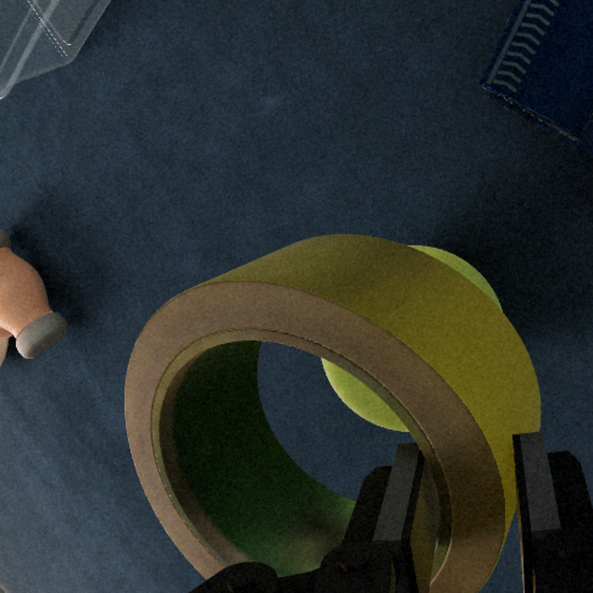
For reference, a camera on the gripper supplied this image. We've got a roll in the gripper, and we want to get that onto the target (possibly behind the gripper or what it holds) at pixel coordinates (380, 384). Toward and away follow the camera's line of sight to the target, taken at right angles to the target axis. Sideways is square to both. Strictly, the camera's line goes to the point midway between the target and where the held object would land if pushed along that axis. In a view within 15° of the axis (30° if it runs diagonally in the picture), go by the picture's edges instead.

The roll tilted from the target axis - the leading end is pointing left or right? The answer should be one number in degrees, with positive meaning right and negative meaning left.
3.6

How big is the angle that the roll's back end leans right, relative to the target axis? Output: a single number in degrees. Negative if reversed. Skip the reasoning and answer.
-3.6

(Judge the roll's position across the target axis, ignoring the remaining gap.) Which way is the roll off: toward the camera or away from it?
Away from the camera, 3.4 mm.

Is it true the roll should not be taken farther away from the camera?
Yes

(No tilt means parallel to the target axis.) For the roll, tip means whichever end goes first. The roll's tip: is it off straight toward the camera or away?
Away, by 4.7°.

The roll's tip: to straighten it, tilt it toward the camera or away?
Toward, by 4.7°.

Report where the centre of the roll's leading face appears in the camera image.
[365, 403]

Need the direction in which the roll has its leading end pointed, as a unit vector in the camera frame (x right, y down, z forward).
[0.39, -0.20, 0.90]
